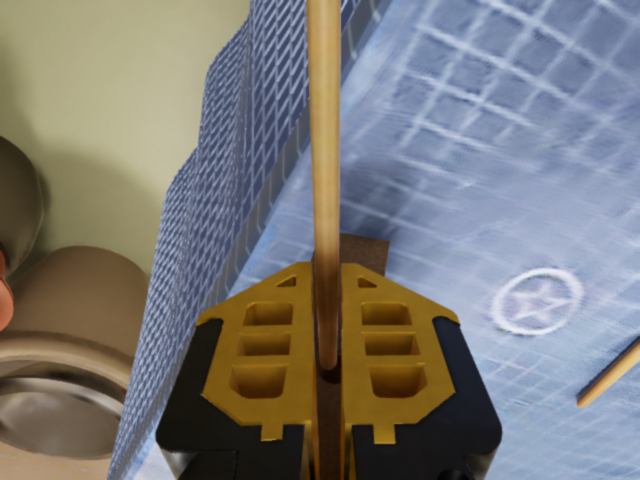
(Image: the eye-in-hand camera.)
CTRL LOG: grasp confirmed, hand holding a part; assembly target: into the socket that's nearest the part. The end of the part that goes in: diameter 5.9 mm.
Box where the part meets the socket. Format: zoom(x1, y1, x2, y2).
zoom(280, 310, 390, 420)
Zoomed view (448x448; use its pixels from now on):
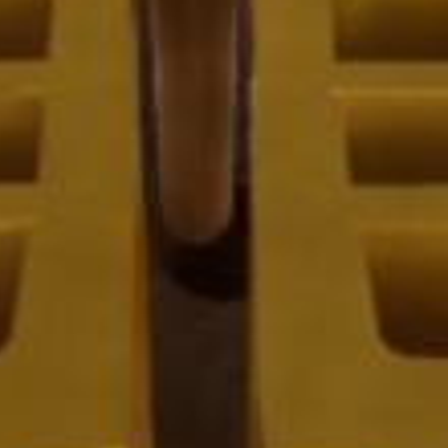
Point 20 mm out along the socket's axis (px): [242, 84]
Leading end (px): [197, 230]
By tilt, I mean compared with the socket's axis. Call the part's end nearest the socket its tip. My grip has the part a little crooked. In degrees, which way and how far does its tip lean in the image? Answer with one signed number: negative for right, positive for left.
-5.0°
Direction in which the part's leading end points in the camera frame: [0.02, 0.79, 0.61]
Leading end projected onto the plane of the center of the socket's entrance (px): [195, 243]
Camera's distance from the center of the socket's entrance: 18.8 cm
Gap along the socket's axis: 0.002 m
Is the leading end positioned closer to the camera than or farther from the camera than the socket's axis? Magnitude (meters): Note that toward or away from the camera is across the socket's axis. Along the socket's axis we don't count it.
Closer, 0.001 m
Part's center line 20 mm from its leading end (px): [194, 34]
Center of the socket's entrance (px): [222, 240]
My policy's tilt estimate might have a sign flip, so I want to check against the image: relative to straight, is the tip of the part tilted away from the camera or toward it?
The tip is tilted toward the camera.
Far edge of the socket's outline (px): [229, 181]
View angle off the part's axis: 40.8°
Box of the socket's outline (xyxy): [154, 182, 289, 300]
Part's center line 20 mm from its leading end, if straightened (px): [215, 72]
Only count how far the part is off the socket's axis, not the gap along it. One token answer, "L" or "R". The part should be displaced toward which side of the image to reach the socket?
R
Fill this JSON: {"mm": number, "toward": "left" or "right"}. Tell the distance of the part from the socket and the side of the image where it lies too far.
{"mm": 2, "toward": "left"}
